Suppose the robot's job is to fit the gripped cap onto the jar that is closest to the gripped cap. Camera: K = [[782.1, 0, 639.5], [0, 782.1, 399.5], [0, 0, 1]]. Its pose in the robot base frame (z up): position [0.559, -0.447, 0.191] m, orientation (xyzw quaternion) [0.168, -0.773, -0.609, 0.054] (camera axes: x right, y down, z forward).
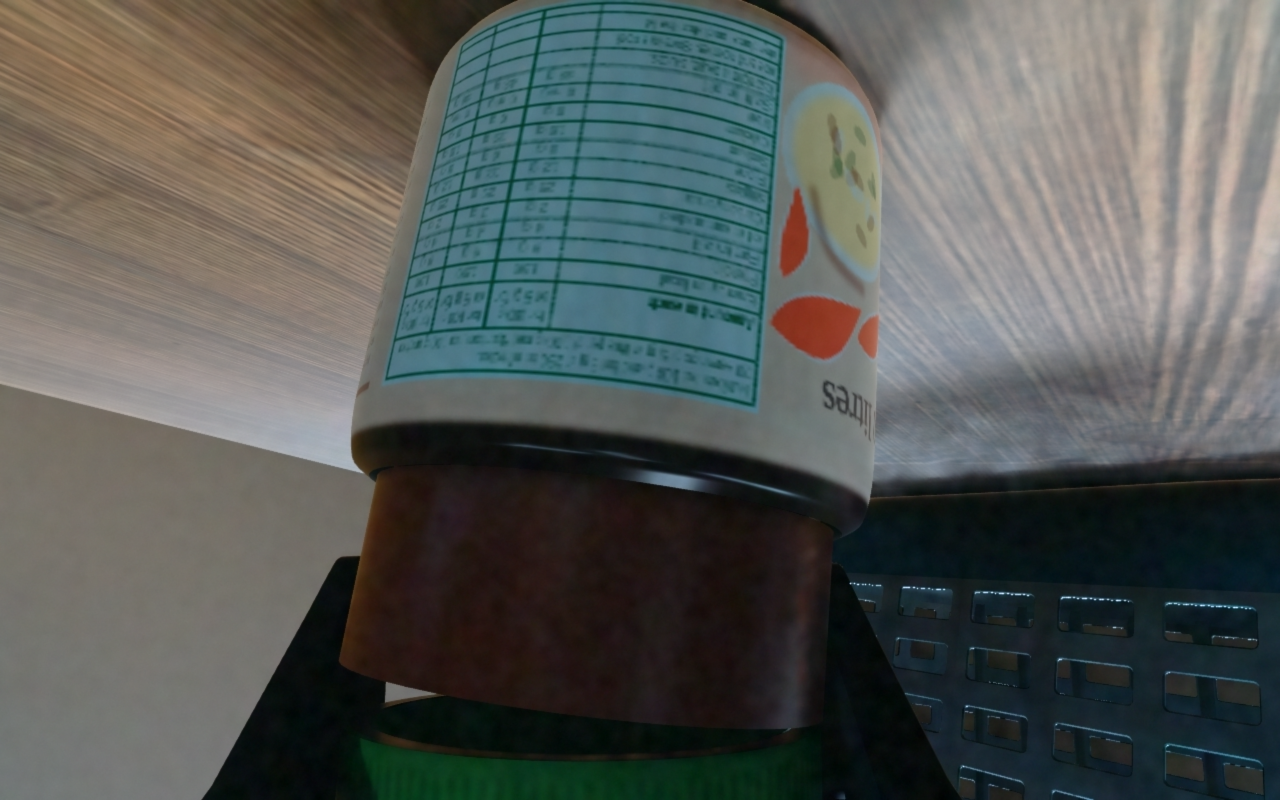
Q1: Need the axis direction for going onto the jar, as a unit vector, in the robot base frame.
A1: [0.00, 0.00, -1.00]
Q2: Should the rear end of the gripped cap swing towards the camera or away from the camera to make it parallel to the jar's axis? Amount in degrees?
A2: Towards, 1°
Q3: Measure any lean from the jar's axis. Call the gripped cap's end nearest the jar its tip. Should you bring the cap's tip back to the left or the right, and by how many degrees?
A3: The right, 6°
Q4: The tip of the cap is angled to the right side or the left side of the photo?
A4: It is angled to the left side.
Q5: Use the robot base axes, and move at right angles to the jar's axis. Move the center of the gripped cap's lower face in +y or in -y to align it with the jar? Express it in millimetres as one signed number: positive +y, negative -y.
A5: -18.0
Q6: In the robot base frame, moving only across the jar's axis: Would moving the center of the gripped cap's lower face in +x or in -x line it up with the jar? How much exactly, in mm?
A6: +x, 6.0 mm
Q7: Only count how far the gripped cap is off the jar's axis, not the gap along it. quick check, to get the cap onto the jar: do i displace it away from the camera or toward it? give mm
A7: toward the camera, 18.9 mm
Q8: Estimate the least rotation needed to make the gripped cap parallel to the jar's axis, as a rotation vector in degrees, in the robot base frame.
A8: [-1, 6, 0]
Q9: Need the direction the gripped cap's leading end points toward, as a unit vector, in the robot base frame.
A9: [0.11, 0.02, -0.99]
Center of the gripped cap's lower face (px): (585, 712)
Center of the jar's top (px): (583, 682)
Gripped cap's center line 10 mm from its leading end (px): (583, 786)
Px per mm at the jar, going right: 7.9
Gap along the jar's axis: 5.9 mm
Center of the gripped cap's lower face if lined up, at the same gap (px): (577, 733)
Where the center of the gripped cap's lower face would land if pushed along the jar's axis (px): (591, 670)
